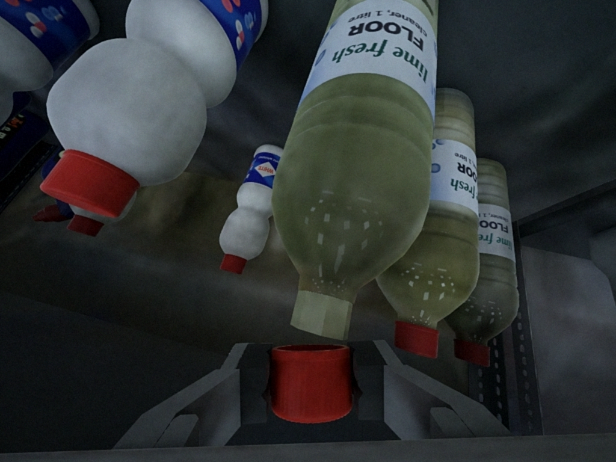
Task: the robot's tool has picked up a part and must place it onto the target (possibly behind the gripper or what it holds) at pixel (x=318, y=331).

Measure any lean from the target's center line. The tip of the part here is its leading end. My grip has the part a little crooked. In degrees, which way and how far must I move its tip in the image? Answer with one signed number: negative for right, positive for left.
-15°
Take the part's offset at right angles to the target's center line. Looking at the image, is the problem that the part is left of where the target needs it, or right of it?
It's left of it.
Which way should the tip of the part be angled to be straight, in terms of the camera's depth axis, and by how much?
Toward the camera, 4°
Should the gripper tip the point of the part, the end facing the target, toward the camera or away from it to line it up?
Toward the camera
